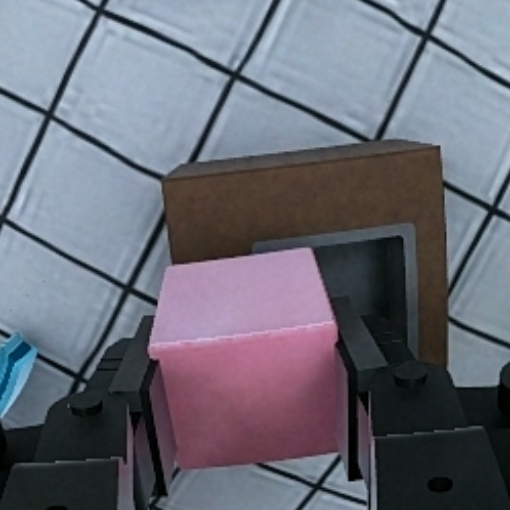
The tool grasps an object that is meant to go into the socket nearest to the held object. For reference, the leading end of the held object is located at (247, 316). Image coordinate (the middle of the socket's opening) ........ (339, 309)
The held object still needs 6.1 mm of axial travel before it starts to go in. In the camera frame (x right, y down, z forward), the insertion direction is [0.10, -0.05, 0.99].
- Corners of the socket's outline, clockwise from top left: (264, 252), (403, 234), (407, 358), (276, 376)
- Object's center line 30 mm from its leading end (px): (251, 398)
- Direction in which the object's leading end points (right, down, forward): [0.06, -0.24, 0.97]
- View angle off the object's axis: 32 deg
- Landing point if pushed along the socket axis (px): (247, 307)
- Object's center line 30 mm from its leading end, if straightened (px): (246, 372)
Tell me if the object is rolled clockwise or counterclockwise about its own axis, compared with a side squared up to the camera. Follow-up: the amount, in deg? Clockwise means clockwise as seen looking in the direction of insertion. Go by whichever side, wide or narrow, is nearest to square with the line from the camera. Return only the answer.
Counterclockwise, 4 deg
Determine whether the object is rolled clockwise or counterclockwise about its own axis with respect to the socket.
Counterclockwise
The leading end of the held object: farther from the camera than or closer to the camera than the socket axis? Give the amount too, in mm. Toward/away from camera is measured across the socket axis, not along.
Closer, 6.2 mm
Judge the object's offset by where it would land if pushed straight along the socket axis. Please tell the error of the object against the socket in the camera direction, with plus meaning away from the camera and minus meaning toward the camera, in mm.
-6.2 mm
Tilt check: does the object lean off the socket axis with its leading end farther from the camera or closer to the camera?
Closer
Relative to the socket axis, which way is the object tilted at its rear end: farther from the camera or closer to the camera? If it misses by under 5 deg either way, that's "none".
Farther
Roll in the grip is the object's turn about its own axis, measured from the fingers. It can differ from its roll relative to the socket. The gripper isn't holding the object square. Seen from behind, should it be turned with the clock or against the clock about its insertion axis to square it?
It should be turned with the clock.
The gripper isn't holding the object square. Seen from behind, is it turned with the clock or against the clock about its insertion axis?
It's turned against the clock.
